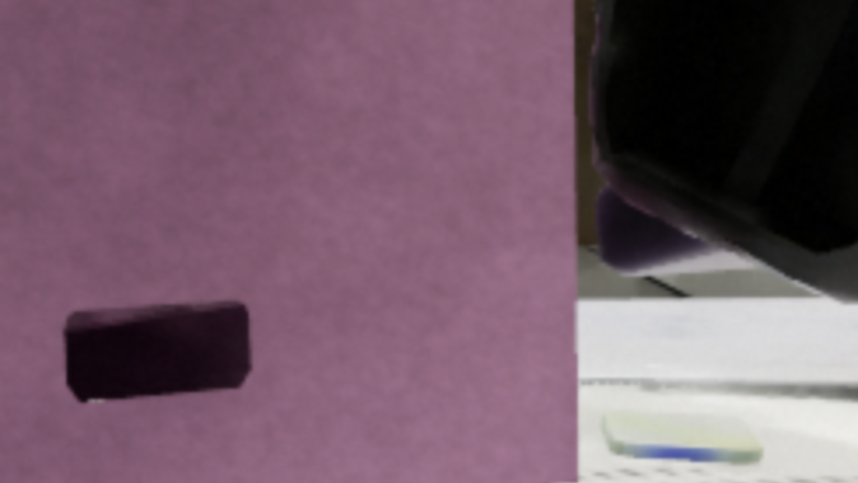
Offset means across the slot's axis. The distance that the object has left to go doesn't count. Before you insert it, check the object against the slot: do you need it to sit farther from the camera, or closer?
Closer
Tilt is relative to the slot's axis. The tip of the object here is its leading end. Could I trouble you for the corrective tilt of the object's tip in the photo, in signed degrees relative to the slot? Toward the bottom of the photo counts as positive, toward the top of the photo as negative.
-7°
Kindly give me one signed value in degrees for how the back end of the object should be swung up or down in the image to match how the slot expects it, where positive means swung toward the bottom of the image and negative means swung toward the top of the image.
+7°
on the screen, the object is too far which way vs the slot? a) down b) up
b
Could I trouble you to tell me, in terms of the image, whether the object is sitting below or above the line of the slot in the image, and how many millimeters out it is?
Above, 2.2 mm
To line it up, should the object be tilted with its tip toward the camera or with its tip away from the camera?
Tilt it 7° with its tip toward the camera.
